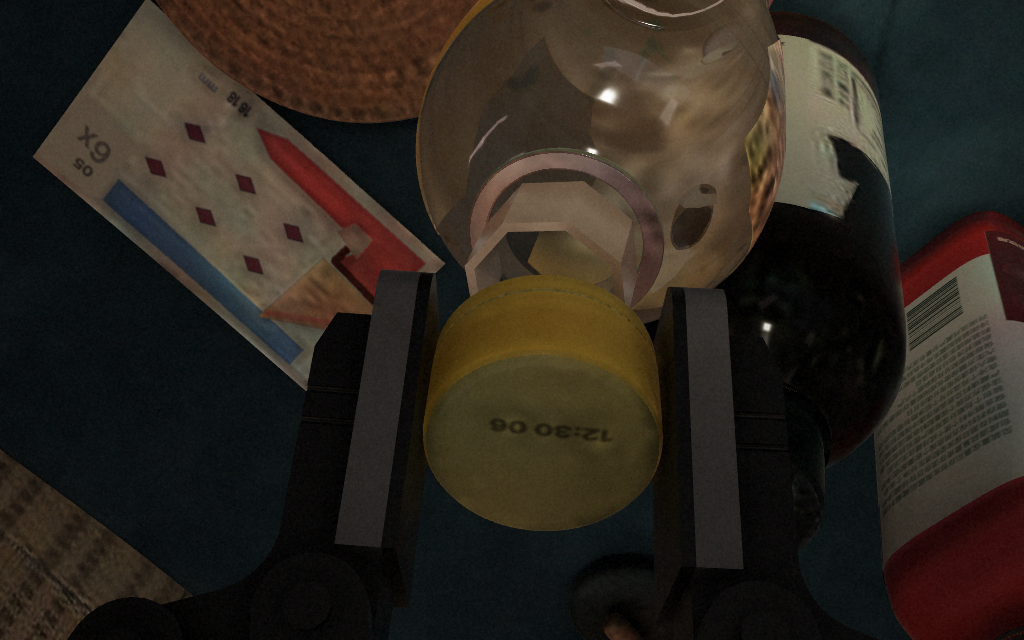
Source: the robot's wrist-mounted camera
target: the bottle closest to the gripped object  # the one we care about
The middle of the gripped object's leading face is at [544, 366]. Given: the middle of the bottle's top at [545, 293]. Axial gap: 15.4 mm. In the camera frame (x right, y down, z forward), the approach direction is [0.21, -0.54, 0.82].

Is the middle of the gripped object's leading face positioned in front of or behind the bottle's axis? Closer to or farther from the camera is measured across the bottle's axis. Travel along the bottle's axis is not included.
Behind
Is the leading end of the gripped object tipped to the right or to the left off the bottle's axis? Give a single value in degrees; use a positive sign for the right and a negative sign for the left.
-10
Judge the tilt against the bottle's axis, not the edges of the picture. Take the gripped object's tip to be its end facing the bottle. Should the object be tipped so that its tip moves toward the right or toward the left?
Its tip should move toward the right.
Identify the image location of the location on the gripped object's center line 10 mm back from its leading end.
[542, 413]
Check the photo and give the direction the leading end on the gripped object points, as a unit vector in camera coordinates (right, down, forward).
[0.05, -0.57, 0.82]
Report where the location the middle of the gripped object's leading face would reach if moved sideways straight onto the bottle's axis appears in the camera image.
[524, 352]
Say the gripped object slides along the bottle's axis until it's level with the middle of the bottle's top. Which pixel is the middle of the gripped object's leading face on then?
[564, 306]
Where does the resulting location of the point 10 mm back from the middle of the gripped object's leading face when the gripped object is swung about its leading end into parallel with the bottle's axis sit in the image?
[530, 410]
